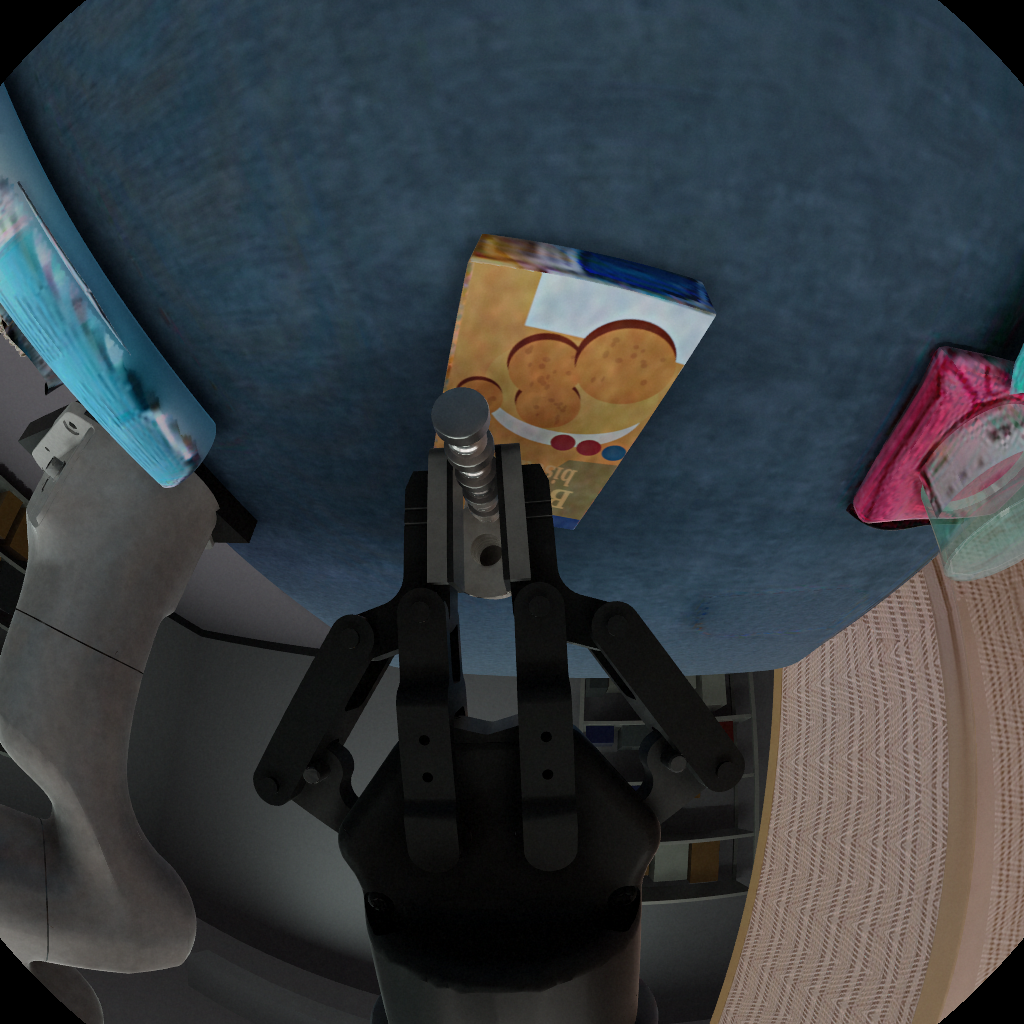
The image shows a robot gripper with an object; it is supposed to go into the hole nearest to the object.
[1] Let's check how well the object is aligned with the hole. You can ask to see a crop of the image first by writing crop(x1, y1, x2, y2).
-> crop(420, 470, 560, 610)
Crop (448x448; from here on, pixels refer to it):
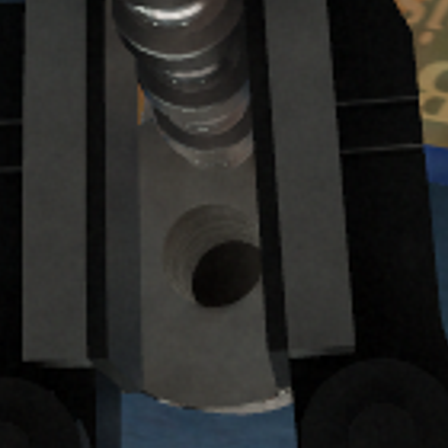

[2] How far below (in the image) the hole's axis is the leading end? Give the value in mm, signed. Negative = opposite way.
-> -11.2

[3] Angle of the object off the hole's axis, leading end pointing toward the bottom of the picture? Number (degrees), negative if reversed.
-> 3

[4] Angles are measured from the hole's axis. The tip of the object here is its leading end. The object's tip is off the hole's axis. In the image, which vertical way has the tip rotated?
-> Down

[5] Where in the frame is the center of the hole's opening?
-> [213, 255]

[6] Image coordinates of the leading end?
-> [218, 136]

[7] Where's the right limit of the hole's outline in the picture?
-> [265, 255]

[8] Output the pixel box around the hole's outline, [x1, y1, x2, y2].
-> [161, 204, 265, 307]

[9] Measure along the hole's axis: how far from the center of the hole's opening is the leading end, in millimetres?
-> Can't tell exactly from nearly end-on: about 12 to 32 mm. A look from the side would help.

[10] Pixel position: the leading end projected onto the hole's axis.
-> [195, 232]

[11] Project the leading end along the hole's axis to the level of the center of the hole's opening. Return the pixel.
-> [233, 170]
